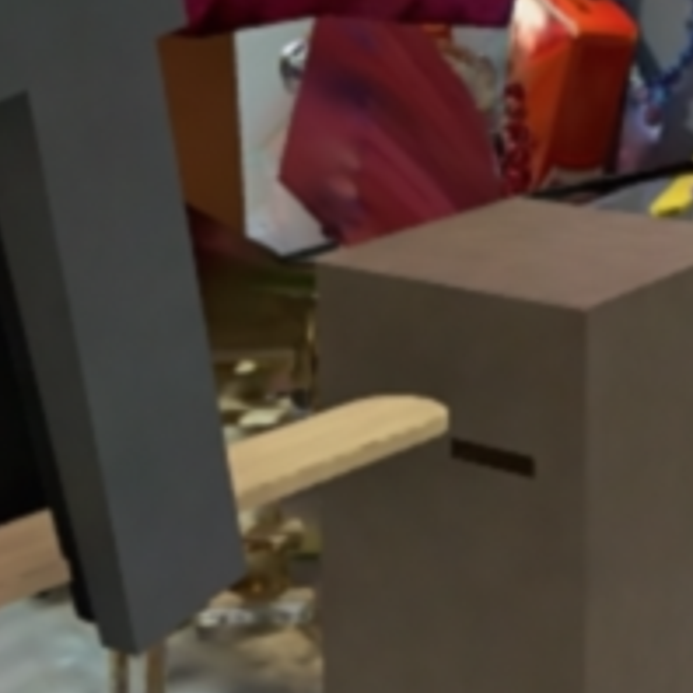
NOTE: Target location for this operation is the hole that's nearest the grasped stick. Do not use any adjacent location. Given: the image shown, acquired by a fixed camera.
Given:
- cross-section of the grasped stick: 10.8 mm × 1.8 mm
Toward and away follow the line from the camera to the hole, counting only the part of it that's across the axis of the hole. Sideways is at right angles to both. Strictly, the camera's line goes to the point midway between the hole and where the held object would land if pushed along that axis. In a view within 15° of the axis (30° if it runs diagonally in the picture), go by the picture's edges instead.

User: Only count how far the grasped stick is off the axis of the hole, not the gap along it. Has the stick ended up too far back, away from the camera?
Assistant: No
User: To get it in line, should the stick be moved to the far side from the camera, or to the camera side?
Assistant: To the far side from the camera, 7.8 mm.
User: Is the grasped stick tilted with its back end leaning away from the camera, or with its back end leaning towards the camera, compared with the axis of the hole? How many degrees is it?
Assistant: Towards, 1.3 degrees
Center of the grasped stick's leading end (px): (426, 406)
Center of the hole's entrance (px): (491, 457)
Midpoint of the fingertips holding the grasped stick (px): (91, 576)
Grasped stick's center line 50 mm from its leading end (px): (68, 538)
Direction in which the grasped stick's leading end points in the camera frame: [0.63, -0.09, 0.77]
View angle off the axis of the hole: 39.3 degrees
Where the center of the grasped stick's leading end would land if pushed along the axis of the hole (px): (511, 369)
